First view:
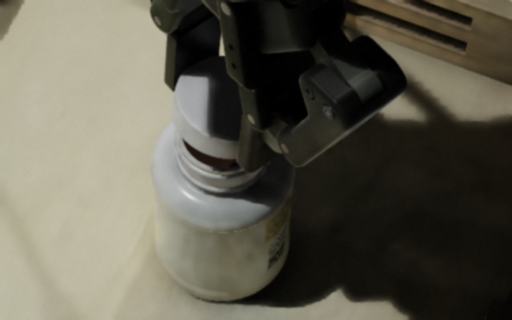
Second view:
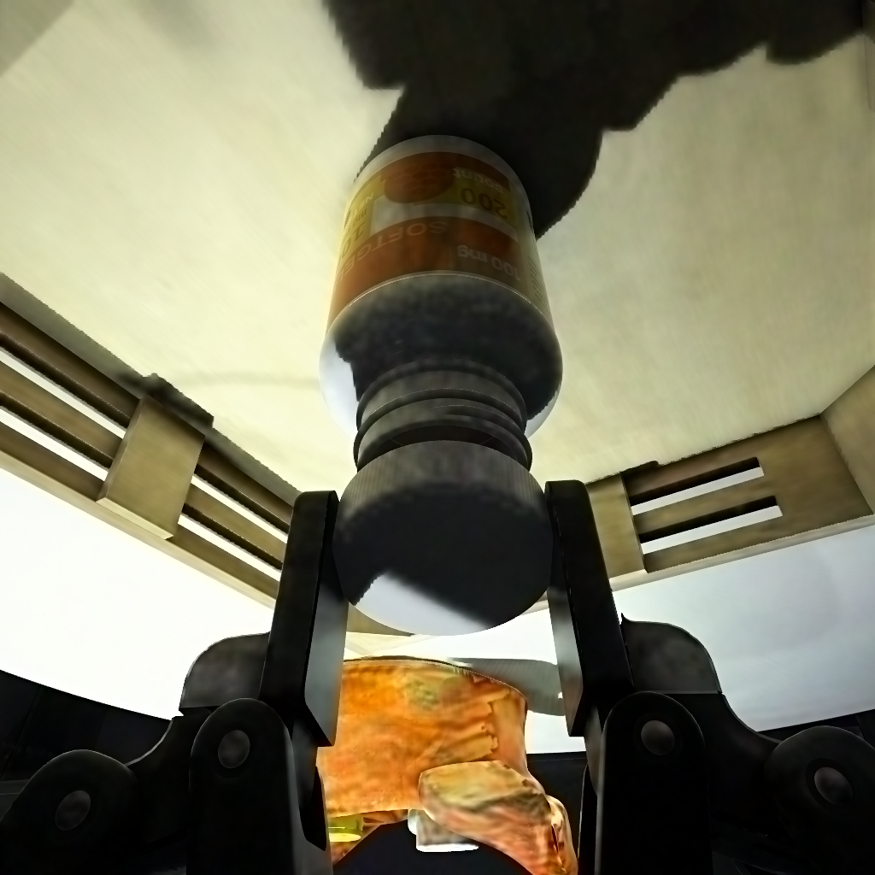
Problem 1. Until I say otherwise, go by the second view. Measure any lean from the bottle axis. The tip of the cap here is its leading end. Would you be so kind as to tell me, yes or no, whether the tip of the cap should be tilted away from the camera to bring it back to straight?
No
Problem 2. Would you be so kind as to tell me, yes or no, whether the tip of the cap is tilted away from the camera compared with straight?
Yes
